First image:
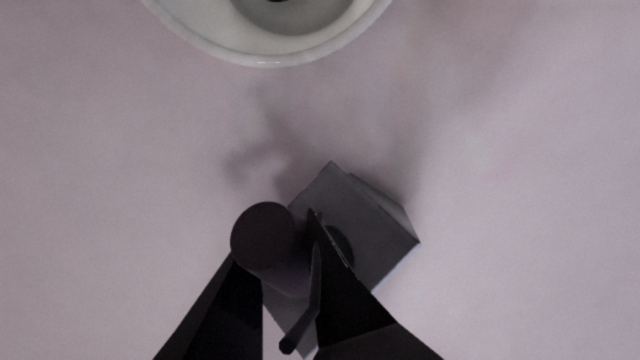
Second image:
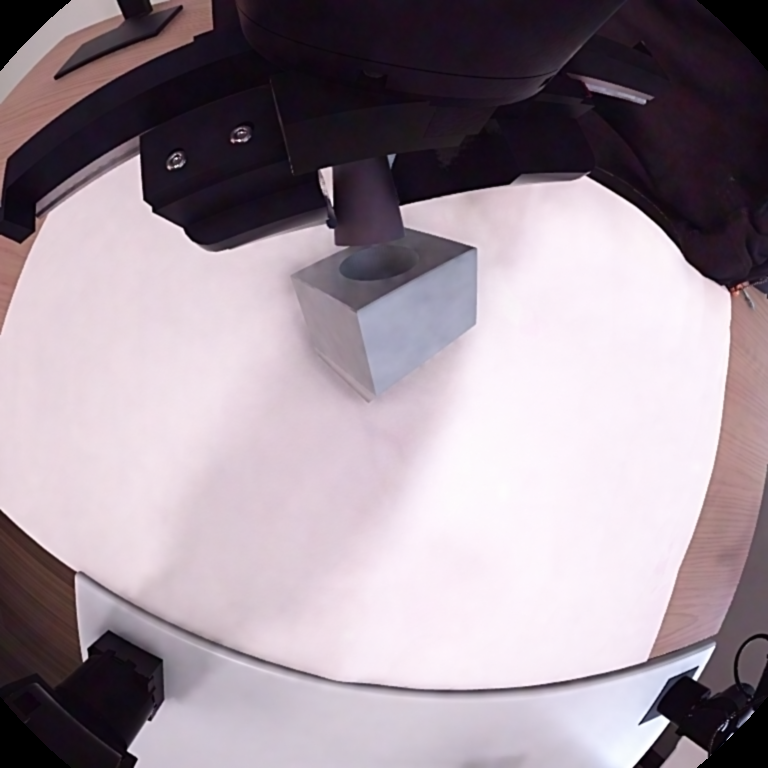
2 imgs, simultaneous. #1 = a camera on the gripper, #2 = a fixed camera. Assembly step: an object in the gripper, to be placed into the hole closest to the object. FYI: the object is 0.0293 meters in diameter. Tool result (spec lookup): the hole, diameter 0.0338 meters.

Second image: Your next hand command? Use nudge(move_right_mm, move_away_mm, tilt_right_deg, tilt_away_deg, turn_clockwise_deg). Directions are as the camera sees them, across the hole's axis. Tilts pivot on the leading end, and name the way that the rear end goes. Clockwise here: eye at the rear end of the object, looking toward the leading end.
nudge(1.9, -1.7, -3, -12, 0)
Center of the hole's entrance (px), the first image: [314, 261]
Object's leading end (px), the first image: [301, 258]
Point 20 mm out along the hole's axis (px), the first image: [296, 262]
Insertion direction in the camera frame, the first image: [0.32, 0.22, 0.92]
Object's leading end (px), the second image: [370, 238]
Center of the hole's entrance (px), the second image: [378, 261]
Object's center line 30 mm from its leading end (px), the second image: [360, 167]
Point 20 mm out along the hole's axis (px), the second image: [370, 217]
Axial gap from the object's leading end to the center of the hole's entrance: 10.2 mm
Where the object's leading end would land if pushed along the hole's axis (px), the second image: [373, 260]
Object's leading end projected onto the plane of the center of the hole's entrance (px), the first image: [309, 258]

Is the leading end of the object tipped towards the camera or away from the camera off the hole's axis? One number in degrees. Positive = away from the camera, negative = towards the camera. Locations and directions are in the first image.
+1.6

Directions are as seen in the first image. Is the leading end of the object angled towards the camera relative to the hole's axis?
No
